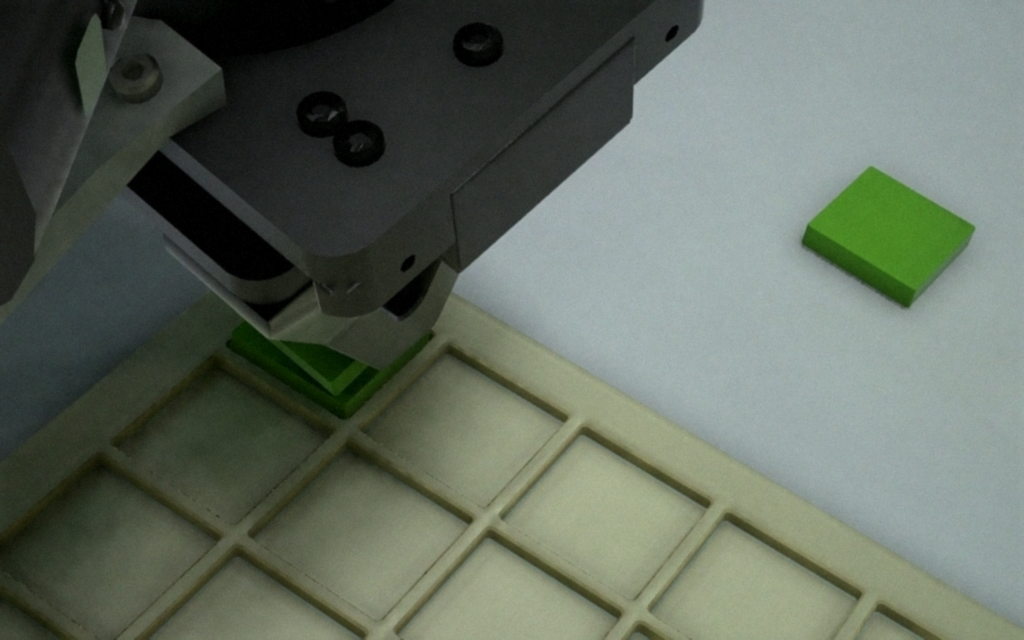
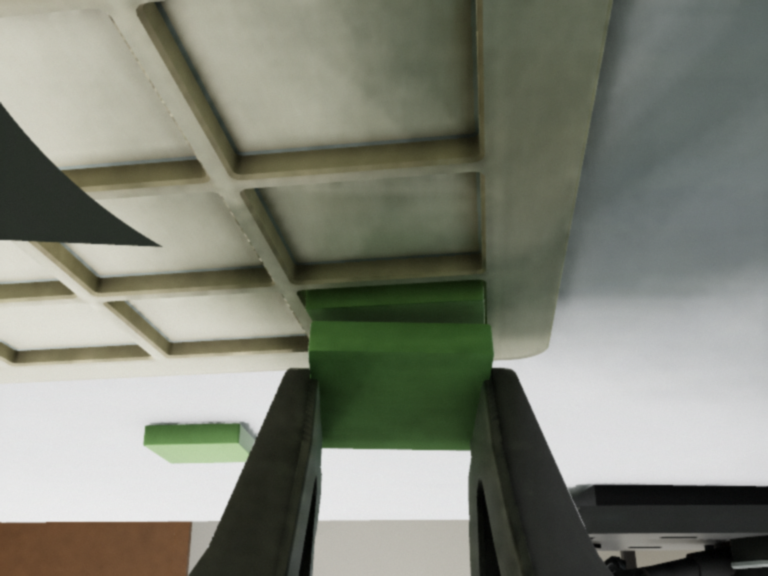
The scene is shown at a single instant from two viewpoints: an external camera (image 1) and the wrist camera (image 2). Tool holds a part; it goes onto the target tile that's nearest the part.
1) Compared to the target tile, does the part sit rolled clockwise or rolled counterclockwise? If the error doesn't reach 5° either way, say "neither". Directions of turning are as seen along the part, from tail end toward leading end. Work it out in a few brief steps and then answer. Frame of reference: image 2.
Across its leading end, its midline runs from (314, 373) to (482, 376)
Matched to the target tile, that would run from (315, 380) to (482, 369)
So it's rolled about 8° clockwise
Final answer: Clockwise

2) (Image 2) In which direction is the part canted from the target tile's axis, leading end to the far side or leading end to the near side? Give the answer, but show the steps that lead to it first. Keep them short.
If it were straight, the part would be seen about 73° from end-on
It's seen about 54° from end-on
Its tail end leans 73 - 54 = 19° to the near side, so its leading end points to the far side
Final answer: Far side
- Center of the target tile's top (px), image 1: (332, 327)
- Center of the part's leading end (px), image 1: (337, 304)
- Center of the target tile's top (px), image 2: (402, 334)
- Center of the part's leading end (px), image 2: (398, 375)
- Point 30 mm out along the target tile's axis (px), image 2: (406, 539)
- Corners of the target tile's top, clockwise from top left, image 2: (303, 309), (485, 299), (487, 356), (335, 363)
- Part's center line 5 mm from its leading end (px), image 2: (398, 403)
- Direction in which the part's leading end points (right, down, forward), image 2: [0.01, -0.74, 0.67]
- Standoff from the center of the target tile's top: 6.4 mm
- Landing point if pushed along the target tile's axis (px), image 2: (397, 334)
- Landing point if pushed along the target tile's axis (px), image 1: (335, 329)

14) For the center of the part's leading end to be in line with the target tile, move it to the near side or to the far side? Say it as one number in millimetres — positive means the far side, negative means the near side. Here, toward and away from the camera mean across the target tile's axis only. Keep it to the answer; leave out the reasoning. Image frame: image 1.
0.5
